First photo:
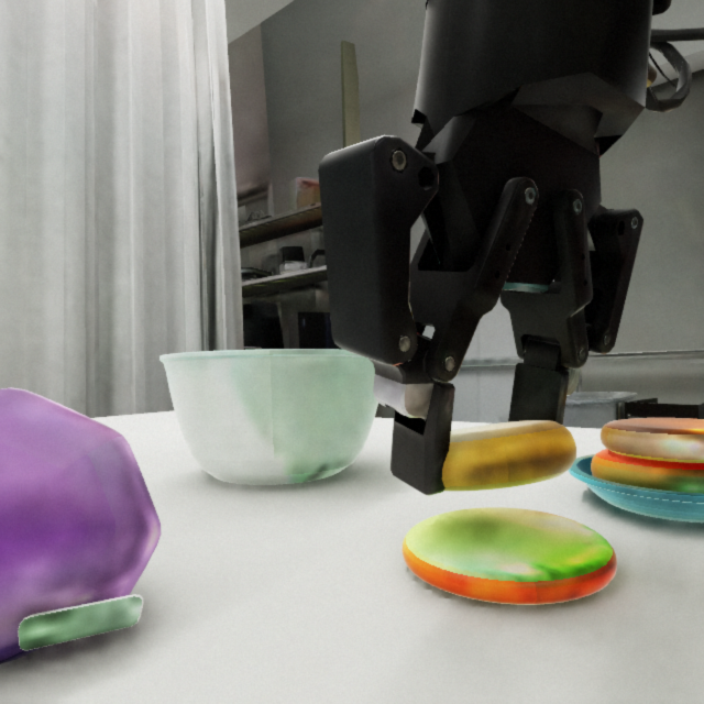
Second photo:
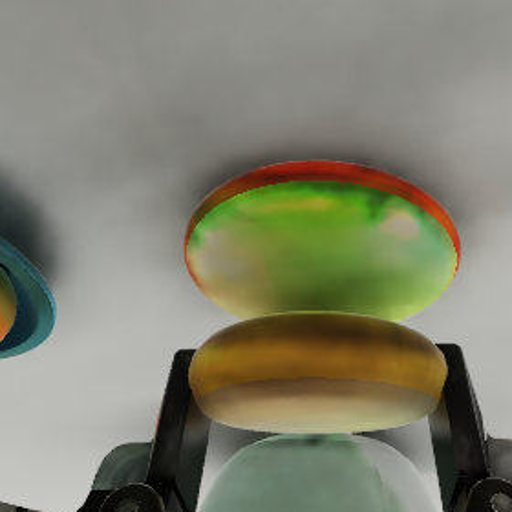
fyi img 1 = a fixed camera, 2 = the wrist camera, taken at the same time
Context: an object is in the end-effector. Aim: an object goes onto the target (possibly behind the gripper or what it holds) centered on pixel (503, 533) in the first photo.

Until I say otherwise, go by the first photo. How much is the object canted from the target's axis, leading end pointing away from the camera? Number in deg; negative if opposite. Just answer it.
-5
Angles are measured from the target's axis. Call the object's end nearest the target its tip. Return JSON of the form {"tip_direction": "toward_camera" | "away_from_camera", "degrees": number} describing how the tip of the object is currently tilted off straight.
{"tip_direction": "toward_camera", "degrees": 5}
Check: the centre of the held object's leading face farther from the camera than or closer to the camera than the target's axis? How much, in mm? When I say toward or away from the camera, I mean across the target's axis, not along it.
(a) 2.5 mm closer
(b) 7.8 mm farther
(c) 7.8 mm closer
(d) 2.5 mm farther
d
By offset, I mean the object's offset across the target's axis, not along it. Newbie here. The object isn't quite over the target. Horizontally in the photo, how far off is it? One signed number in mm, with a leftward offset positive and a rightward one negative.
+4.5 mm
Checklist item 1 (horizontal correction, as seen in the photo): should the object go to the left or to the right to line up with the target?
Right
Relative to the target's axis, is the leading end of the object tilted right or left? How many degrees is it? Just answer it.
Right, 7°
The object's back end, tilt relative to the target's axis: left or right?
Left
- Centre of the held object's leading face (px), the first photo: (489, 480)
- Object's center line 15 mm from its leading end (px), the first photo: (482, 439)
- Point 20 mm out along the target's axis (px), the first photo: (501, 477)
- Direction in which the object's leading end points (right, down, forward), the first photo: [0.12, 0.98, -0.15]
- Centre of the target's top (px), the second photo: (318, 278)
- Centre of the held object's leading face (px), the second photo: (320, 346)
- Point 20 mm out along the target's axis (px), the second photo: (316, 342)
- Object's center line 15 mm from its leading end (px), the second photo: (320, 401)
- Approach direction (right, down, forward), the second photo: [0.03, -0.87, 0.50]
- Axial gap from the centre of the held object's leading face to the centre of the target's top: 18.3 mm
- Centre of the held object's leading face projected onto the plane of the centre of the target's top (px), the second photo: (322, 288)
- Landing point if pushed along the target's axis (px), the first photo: (491, 530)
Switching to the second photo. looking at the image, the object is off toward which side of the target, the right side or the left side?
the right side
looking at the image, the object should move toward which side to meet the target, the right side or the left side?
the left side
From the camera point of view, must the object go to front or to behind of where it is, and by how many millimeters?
To front, 4.9 mm
